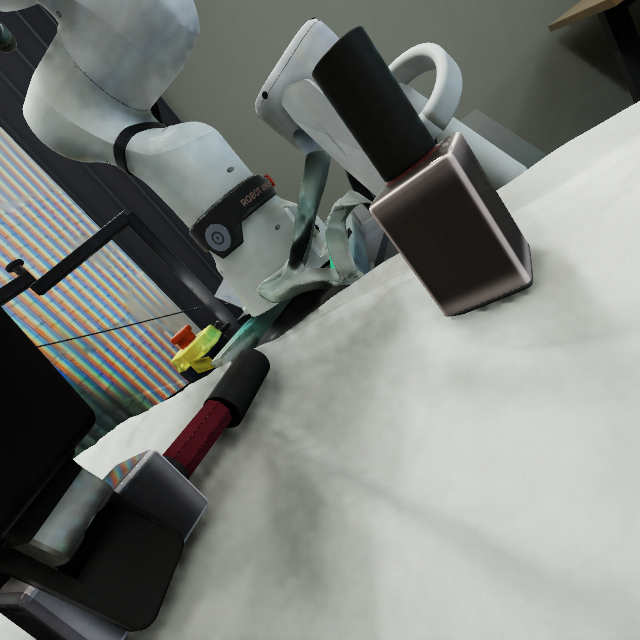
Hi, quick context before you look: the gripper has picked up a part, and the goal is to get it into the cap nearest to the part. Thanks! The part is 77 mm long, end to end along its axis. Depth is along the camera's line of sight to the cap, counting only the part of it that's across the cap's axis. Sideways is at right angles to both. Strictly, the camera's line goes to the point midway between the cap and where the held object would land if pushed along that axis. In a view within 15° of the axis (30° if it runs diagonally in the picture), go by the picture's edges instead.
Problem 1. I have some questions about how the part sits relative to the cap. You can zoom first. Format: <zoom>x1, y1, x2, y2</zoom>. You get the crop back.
<zoom>120, 350, 290, 520</zoom>
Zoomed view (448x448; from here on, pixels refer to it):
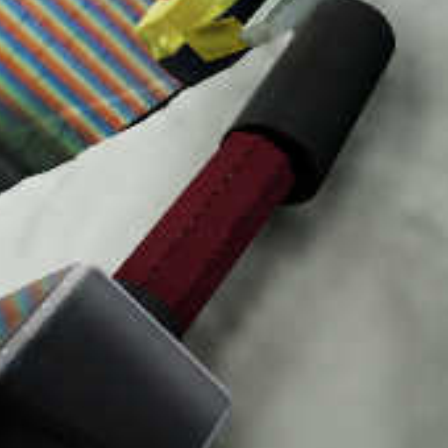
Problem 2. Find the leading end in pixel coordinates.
(257, 163)
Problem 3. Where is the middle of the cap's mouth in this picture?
(269, 166)
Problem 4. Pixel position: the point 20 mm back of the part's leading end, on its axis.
(178, 265)
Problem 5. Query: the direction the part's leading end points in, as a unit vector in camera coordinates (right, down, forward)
[0.33, -0.50, 0.80]
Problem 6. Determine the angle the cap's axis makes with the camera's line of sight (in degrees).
51.5
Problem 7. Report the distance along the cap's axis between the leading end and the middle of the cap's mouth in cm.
0.15 cm
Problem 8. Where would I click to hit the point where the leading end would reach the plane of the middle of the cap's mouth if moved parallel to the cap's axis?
(262, 156)
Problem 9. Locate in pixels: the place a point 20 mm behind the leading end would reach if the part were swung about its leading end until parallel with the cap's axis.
(191, 266)
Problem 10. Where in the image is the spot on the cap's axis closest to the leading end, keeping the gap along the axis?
(264, 173)
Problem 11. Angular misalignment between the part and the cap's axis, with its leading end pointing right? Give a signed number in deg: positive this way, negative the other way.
4.7
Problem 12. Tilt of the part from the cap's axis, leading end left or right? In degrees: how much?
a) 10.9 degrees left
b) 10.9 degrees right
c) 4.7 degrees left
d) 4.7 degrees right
d
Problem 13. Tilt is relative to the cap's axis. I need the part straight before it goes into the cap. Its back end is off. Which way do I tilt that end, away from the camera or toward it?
Toward the camera.
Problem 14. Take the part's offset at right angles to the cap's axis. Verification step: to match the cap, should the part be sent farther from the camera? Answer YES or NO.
YES
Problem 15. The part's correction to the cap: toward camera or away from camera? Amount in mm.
Away from camera, 1.2 mm.
